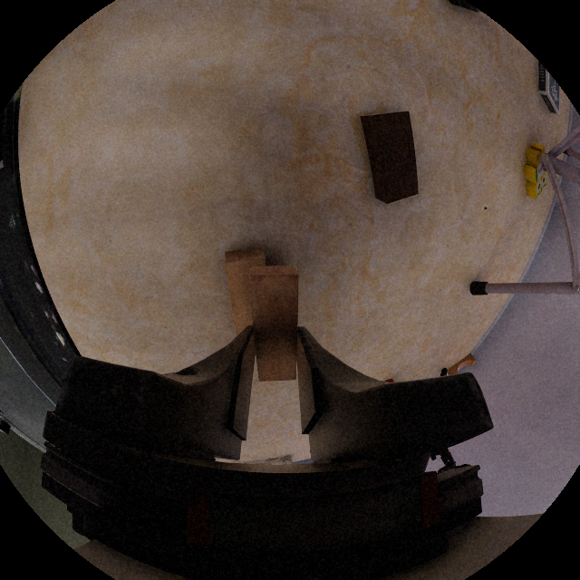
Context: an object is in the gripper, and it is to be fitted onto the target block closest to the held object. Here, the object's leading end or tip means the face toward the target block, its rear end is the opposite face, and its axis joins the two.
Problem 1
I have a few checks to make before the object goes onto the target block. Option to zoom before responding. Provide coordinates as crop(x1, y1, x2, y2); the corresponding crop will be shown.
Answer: crop(190, 220, 390, 420)
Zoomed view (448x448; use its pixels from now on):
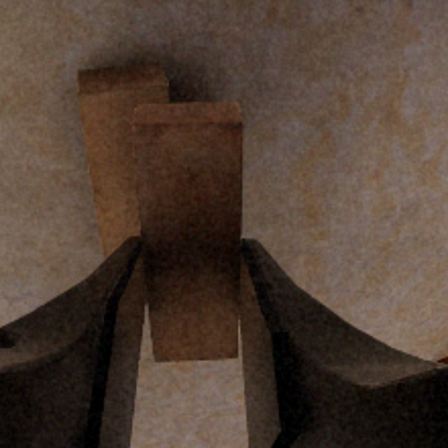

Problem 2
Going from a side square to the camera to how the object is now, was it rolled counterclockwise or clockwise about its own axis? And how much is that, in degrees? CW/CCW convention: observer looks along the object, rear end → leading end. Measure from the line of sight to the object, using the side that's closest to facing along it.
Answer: clockwise, 1°

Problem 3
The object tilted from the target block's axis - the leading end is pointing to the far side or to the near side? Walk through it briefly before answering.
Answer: If it were straight, the object would be seen about 46° from end-on
It's seen about 33° from end-on
Its rear end leans 46 - 33 = 13° to the near side, so its leading end points to the far side
Answer: far side

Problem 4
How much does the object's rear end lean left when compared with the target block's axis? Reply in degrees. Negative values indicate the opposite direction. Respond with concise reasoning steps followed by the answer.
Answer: Leading end at (190, 230)
10 mm back along its center line: (191, 251)
If it were straight, that would be at (197, 256)
The difference has a component of 5.3 px left
At about 3.76 px/mm, that's 5.3 / 3.76 = 1.4 mm
Its rear end leans asin(1.4 / 10) = 8° that way, so its leading end points right
Answer: 8

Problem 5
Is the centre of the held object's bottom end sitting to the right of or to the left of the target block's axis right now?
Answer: right

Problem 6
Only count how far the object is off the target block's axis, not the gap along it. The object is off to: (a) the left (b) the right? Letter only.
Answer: b

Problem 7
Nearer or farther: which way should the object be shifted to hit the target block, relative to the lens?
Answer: Farther

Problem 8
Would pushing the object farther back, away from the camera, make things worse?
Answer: No
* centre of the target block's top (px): (133, 195)
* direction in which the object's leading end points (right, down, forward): [-0.08, -0.42, 0.90]
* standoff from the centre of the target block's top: 22.4 mm
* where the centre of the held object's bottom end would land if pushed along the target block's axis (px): (176, 181)
